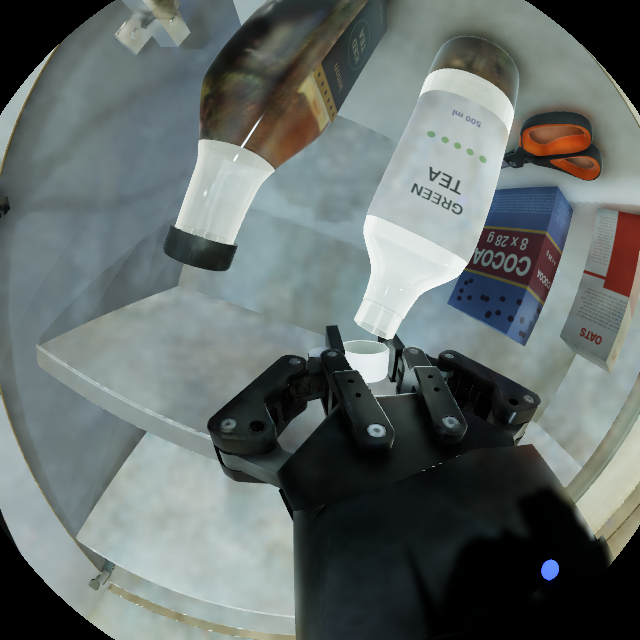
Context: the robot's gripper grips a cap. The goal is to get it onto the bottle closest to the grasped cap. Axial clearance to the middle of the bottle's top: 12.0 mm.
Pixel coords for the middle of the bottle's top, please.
(373, 329)
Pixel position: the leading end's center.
(364, 347)
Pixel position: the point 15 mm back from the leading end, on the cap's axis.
(362, 370)
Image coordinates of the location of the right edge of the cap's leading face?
(389, 349)
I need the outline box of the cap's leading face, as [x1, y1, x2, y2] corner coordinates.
[338, 340, 389, 355]
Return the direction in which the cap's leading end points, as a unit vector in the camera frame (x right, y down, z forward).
[0.00, -0.98, -0.19]
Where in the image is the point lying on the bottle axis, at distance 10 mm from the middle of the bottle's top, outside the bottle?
(365, 344)
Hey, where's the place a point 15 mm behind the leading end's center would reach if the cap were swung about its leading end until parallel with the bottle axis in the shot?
(352, 368)
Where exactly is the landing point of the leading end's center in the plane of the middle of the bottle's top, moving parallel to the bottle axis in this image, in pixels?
(373, 329)
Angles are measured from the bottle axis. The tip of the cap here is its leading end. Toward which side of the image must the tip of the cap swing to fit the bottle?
Right
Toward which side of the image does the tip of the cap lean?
Left
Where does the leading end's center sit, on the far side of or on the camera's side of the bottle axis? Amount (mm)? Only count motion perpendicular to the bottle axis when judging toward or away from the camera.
Hard to tell from this view: probably between 3 mm to the camera's side and 10 mm to the far side. I'd look again from closer, or from another side.
